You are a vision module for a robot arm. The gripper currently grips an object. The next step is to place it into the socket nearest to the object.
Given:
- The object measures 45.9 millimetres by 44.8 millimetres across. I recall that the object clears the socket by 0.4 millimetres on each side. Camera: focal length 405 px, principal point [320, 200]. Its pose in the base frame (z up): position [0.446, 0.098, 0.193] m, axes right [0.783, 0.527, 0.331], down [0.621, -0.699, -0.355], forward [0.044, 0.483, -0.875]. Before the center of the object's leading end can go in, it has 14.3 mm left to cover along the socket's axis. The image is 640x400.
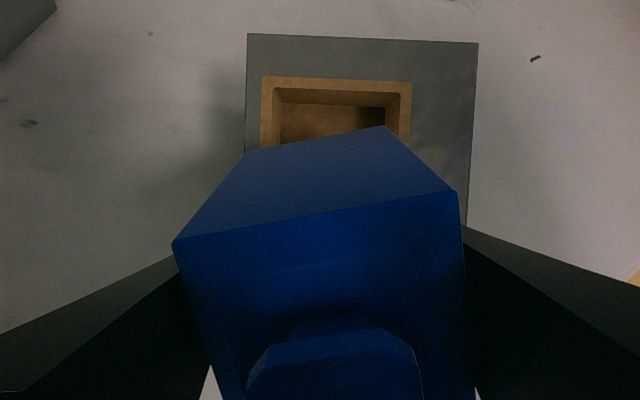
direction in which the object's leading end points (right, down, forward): [0.00, -0.32, 0.95]
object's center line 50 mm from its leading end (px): [332, 278]
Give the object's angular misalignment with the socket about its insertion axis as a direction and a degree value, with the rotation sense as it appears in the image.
anticlockwise 13.2 deg
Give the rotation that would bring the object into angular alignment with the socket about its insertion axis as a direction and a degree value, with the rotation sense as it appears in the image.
clockwise 13.2 deg
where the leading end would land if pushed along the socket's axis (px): [326, 200]
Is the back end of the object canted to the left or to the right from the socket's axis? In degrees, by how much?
right, 0.3°
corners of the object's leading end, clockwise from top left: [244, 151], [385, 124], [403, 251], [275, 273]
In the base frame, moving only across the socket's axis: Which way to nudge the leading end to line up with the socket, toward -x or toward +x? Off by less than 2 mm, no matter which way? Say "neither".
-x
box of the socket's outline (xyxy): [268, 87, 400, 217]
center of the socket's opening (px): [333, 152]
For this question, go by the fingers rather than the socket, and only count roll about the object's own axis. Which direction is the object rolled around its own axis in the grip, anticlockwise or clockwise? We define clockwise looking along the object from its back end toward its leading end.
anticlockwise
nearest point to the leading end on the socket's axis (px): [335, 151]
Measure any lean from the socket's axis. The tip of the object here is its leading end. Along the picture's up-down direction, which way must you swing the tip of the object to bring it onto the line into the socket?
Downward
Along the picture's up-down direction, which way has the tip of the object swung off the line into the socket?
Upward
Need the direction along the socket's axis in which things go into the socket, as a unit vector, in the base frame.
[0.00, 0.53, -0.85]
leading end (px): [327, 203]
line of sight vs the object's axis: 19.0°
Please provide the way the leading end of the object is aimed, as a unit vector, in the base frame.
[-0.16, 0.68, -0.72]
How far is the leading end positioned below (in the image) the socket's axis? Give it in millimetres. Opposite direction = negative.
17.5
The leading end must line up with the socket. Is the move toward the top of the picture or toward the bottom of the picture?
up
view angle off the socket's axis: 3.2°
